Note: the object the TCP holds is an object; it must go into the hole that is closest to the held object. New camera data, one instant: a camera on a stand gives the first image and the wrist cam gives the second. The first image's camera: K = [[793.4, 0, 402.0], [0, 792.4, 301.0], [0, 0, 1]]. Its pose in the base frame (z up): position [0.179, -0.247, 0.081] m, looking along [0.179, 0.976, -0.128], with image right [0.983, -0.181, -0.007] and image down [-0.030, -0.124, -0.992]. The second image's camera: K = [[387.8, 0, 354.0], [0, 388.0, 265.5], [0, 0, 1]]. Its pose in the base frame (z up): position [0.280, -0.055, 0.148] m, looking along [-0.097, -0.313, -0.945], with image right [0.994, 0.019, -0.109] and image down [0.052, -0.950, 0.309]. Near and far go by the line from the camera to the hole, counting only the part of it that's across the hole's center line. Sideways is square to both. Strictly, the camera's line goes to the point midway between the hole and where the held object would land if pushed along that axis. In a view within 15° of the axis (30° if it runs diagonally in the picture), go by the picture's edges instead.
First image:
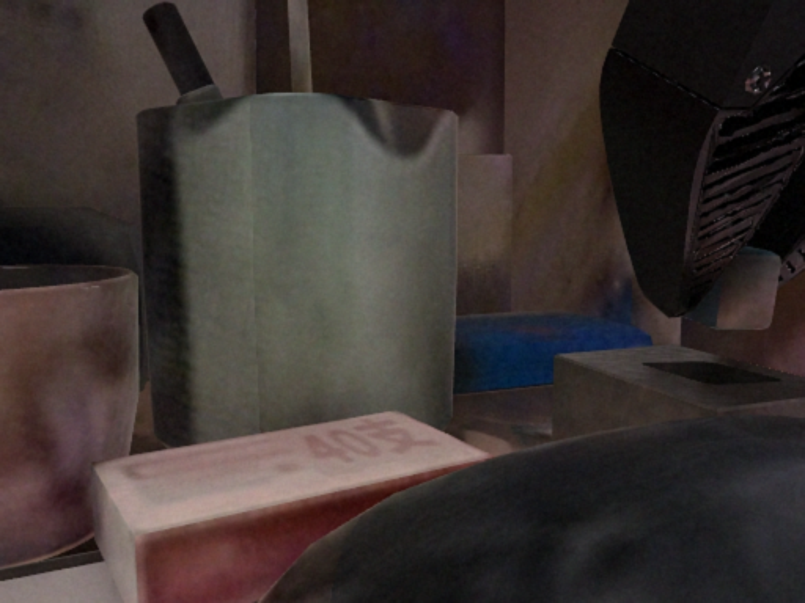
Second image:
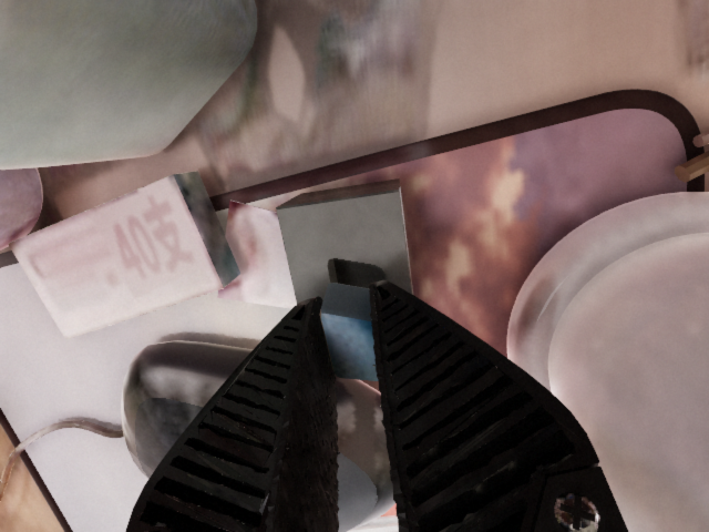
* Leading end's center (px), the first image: (710, 320)
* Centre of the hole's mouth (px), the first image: (708, 371)
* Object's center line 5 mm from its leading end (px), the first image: (714, 296)
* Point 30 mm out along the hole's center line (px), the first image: (714, 227)
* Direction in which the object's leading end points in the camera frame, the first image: [-0.05, 0.97, 0.23]
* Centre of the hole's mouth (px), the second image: (361, 297)
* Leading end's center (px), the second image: (358, 313)
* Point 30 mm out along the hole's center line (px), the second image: (349, 350)
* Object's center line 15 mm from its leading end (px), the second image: (353, 347)
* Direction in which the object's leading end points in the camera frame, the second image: [0.08, -0.41, 0.91]
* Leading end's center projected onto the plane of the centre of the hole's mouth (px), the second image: (362, 297)
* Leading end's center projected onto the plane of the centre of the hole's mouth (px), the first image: (708, 371)

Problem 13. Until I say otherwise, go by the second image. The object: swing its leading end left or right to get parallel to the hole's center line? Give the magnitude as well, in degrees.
Right, 3°

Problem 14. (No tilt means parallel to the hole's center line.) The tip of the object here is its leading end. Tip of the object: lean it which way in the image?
Right

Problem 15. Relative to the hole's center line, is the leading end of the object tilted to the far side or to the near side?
Near side

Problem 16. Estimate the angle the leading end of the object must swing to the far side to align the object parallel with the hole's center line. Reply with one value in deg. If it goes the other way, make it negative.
6

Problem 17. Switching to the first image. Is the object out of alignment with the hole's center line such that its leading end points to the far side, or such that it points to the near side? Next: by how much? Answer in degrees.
Far side, 4°

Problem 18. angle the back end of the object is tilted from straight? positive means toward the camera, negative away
+4°
